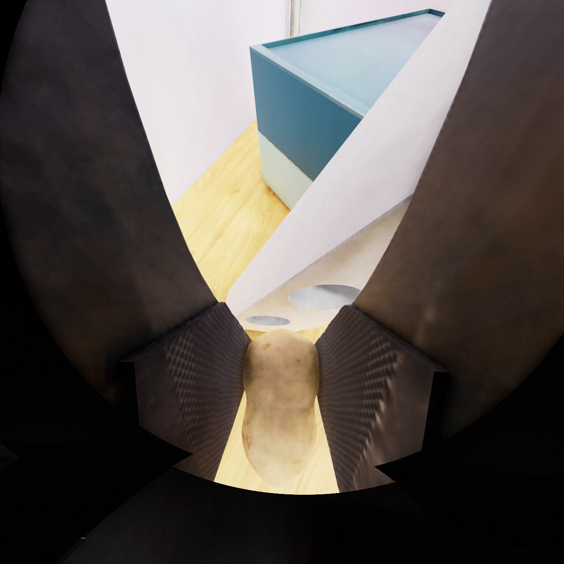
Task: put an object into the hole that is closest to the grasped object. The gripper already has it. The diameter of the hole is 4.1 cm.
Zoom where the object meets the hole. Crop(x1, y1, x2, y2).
crop(140, 240, 460, 560)
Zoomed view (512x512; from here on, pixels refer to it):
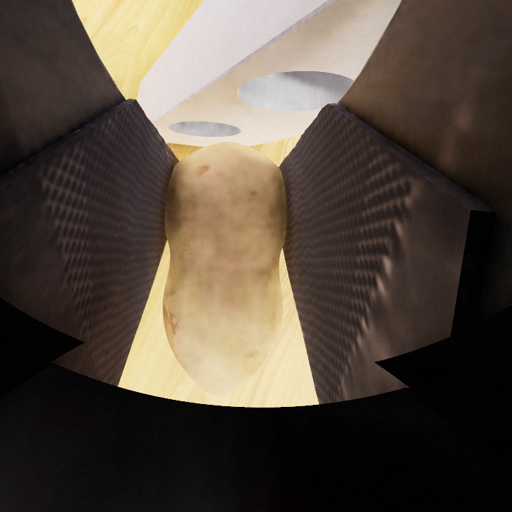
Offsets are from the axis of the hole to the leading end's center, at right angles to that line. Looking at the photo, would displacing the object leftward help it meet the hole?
No
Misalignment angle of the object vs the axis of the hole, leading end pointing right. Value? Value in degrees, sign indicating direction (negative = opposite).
0
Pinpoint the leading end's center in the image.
(229, 142)
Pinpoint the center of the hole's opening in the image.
(295, 94)
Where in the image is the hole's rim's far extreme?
(290, 110)
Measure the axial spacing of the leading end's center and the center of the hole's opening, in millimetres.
16.9 mm
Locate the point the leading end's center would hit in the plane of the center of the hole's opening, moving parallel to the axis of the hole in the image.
(230, 94)
